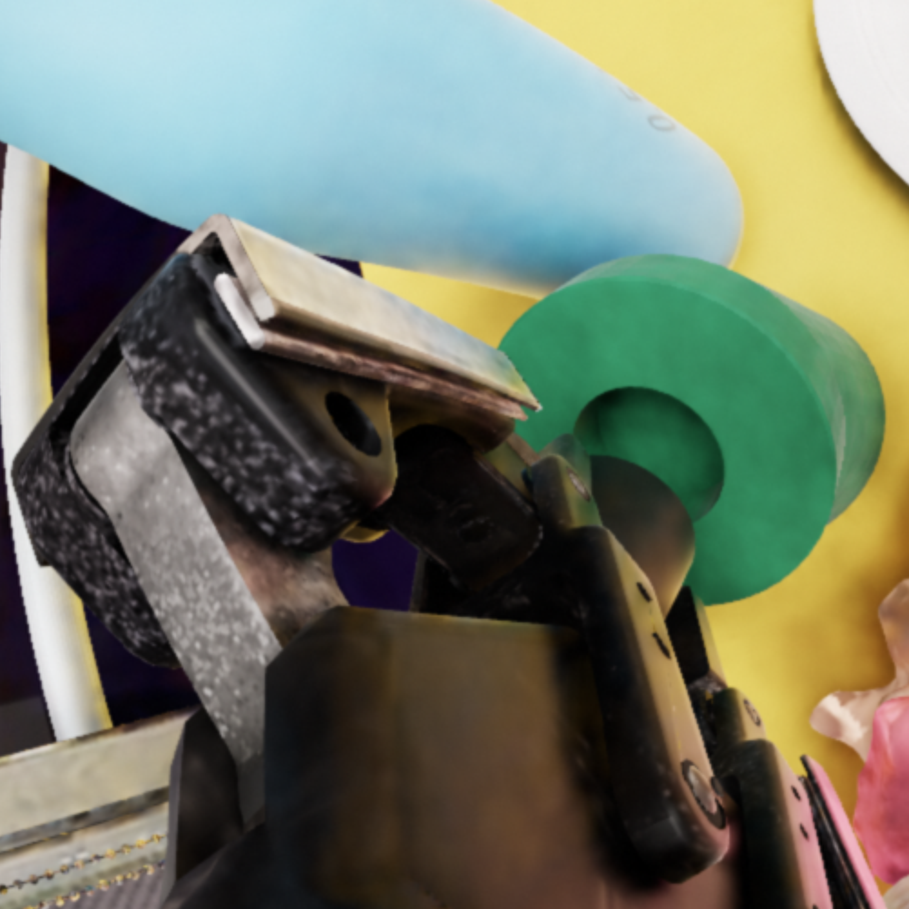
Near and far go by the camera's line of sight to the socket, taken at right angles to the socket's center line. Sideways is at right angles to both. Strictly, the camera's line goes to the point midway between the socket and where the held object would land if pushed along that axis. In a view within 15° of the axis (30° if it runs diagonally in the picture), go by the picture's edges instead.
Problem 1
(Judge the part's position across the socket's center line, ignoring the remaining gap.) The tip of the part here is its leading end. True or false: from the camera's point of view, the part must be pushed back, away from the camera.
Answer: False

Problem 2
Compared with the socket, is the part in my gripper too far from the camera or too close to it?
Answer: It's too far from the camera.
